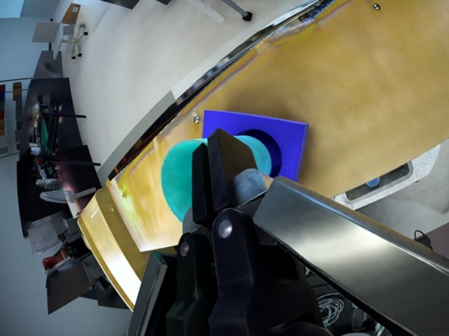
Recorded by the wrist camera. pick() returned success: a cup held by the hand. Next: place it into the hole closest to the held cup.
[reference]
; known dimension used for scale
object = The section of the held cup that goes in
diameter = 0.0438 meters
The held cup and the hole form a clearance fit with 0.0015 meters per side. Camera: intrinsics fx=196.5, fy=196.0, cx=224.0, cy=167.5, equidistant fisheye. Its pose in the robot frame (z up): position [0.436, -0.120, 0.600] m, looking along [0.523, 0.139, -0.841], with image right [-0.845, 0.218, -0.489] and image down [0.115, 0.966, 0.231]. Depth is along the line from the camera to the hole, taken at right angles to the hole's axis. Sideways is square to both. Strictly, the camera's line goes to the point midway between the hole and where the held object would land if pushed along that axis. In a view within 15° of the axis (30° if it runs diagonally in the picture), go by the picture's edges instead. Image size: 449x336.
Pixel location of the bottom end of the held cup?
(245, 162)
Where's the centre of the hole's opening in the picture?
(253, 158)
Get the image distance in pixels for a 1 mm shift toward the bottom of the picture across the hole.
1.3
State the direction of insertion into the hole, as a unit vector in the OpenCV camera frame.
[0.49, -0.23, 0.84]
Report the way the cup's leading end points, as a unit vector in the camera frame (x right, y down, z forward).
[0.49, -0.23, 0.84]
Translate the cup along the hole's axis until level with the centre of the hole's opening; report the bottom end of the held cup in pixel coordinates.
(249, 160)
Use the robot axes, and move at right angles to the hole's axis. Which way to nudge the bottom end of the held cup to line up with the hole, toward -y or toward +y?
-y
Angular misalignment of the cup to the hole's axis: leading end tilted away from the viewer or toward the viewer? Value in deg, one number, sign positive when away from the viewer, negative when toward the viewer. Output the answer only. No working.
0
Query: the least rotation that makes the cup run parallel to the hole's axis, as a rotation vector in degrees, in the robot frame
[0, 0, 0]
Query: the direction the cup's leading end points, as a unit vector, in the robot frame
[0.00, 0.00, -1.00]
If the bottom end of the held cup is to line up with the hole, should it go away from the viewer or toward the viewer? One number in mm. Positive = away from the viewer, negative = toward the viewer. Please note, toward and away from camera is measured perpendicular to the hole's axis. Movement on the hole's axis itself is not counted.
-3.7
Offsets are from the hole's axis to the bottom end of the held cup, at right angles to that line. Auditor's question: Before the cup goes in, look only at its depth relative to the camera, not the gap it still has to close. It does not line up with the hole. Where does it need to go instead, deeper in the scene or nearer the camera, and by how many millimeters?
Nearer the camera, 3.7 mm
